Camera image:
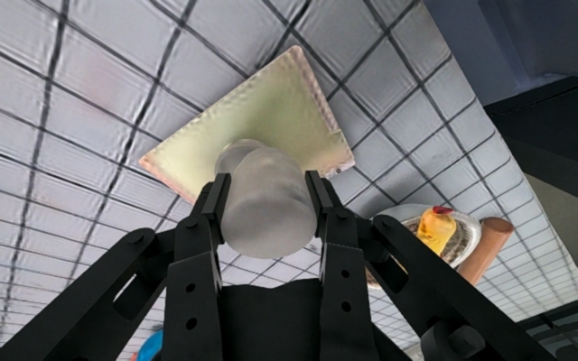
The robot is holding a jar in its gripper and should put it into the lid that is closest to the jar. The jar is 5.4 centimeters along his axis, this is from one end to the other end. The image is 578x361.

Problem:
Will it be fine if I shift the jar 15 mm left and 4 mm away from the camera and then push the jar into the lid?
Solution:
Yes. It's already straight, so go ahead.
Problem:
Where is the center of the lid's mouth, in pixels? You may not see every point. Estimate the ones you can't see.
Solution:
(247, 175)
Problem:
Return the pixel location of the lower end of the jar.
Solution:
(268, 173)
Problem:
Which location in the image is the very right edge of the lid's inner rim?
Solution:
(277, 176)
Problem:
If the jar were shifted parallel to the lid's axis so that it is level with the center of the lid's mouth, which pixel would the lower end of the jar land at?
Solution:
(268, 172)
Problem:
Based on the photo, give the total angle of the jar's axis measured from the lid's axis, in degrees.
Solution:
0.2
